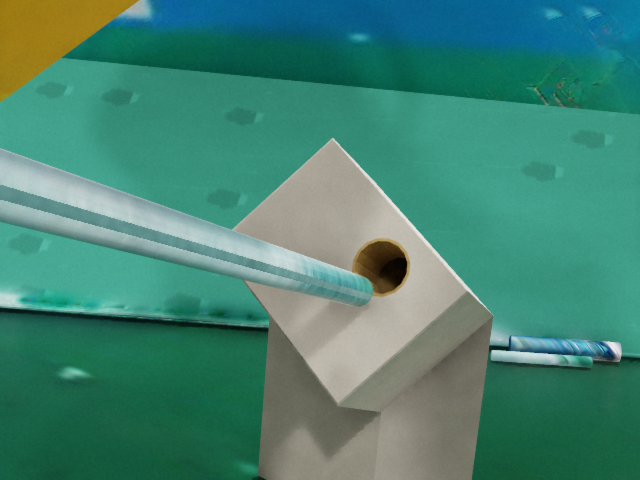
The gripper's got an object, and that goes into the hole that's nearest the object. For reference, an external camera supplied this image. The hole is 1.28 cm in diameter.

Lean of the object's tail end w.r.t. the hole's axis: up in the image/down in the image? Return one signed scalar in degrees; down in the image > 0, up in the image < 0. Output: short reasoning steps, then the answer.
Leading end at (358, 291)
50 mm back along its center line: (273, 266)
If it were straight, that would be at (280, 246)
The difference has a component of 19.2 px down in the image
At about 5.37 px/mm, that's 19.2 / 5.37 = 3.6 mm
Its tail end leans asin(3.6 / 50) = 4° that way, so its leading end points up in the image
Answer: 4
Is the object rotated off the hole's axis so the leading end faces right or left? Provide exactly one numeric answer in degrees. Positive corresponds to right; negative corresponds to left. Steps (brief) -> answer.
Leading end at (358, 291)
50 mm back along its center line: (273, 266)
If it were straight, that would be at (280, 246)
The difference has a component of 6.8 px left
At about 5.13 px/mm, that's 6.8 / 5.13 = 1.3 mm
Its tail end leans asin(1.3 / 50) = 1° that way, so its leading end points right
Answer: 1
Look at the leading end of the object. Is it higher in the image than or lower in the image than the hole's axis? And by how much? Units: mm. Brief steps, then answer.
Leading end at (358, 291), hole at (380, 267)
Gap along the axis ≈ 3.8 mm
Pushed straight in, it lands at (362, 293)
Its miss has a component of 25.4 px down in the image
Scale that way ≈ 4.11 px/mm
Offset = 25.4 / 4.11 = 6.2 mm
Answer: lower, 6.2 mm
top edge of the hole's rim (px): (380, 240)
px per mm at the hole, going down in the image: 4.1
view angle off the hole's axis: 19 degrees
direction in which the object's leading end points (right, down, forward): [0.35, 0.15, 0.93]
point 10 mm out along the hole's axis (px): (369, 258)
